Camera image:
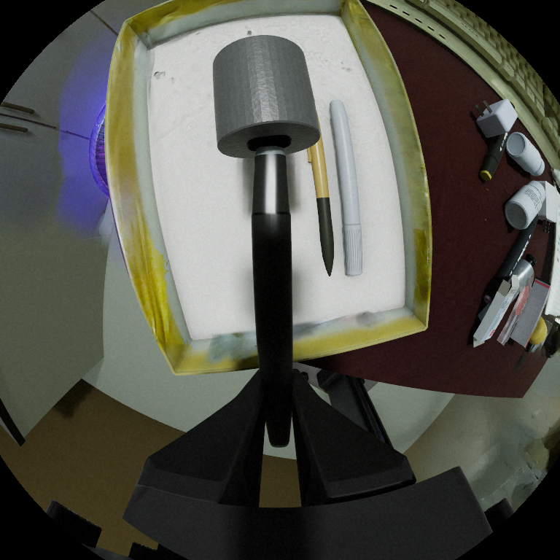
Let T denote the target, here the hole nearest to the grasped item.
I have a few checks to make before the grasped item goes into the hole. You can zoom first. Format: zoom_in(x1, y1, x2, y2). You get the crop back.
zoom_in(160, 90, 360, 290)
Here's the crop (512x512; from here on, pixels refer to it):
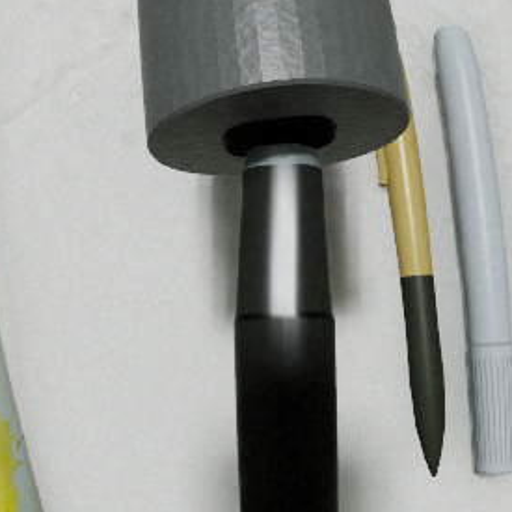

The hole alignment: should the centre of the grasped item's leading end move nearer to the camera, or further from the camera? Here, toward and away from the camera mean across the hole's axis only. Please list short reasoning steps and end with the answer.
Leading end at (282, 154), hole at (279, 137)
Gap along the axis ≈ 2.3 mm
Pushed straight in, it lands at (280, 141)
Its miss has a component of 3.5 px further from the camera
Scale that way ≈ 2.17 px/mm
Offset = 3.5 / 2.17 = 1.6 mm
Answer: Nearer

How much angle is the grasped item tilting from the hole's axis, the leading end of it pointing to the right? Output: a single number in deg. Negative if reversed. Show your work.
Leading end at (282, 154)
30 mm back along its center line: (286, 349)
If it were straight, that would be at (306, 348)
The difference has a component of 19.7 px to the left
At about 6.8 px/mm, that's 19.7 / 6.8 = 2.9 mm
Its rear end leans asin(2.9 / 30) = 6° that way, so its leading end points to the right
Answer: 6

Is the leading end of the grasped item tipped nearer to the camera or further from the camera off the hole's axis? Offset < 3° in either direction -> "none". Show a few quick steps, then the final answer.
If it were straight, the grasped item would be seen about 72° from end-on
It's seen about 70° from end-on
Its rear end leans 72 - 70 = 2° nearer to the camera, so its leading end points further from the camera
Answer: none

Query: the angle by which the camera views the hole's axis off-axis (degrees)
70

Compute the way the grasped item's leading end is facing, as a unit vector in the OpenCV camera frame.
[-0.02, -0.97, -0.23]

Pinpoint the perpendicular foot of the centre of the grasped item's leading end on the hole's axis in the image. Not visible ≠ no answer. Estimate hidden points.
(281, 151)

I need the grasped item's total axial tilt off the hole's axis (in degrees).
6

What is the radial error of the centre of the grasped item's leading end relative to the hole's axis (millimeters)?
1.6
